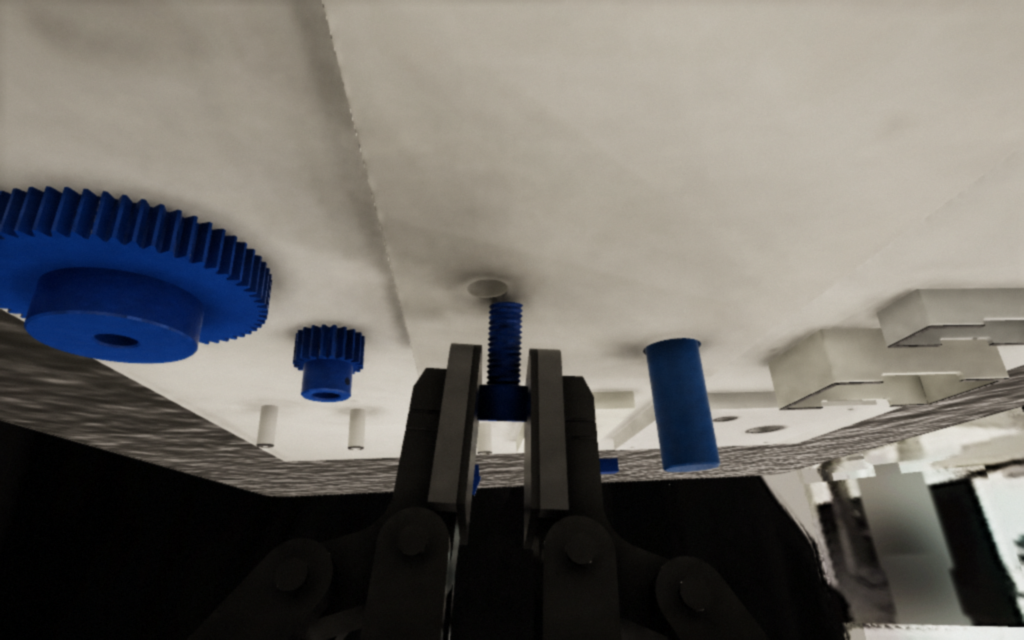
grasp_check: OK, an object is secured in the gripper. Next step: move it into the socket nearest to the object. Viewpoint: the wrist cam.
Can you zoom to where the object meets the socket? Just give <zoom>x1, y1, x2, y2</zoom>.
<zoom>410, 220, 620, 430</zoom>
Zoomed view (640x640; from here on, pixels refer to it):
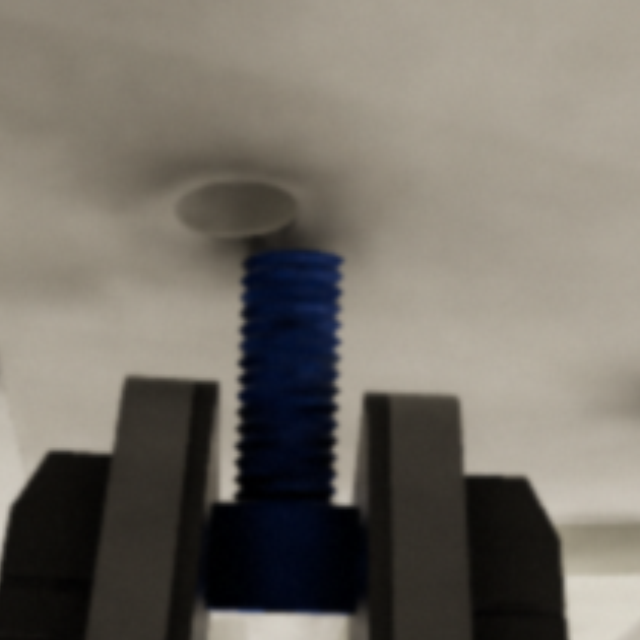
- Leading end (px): [292, 258]
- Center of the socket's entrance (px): [236, 212]
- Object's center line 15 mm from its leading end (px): [286, 455]
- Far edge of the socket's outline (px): [238, 237]
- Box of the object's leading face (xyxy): [240, 248, 344, 268]
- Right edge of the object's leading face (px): [344, 260]
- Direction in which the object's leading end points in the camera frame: [0.03, -0.98, 0.17]
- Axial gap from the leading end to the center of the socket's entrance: 2 mm
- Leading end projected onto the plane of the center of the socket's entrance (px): [291, 233]
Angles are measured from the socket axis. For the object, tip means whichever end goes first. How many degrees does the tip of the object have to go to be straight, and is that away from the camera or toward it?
13°, away from the camera
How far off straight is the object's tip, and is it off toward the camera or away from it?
13°, toward the camera
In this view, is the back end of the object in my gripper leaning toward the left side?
Yes
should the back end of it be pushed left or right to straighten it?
right
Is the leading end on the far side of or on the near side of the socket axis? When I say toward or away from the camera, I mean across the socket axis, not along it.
Far side
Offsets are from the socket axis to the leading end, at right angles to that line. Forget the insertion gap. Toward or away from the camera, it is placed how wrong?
Too far away from the camera
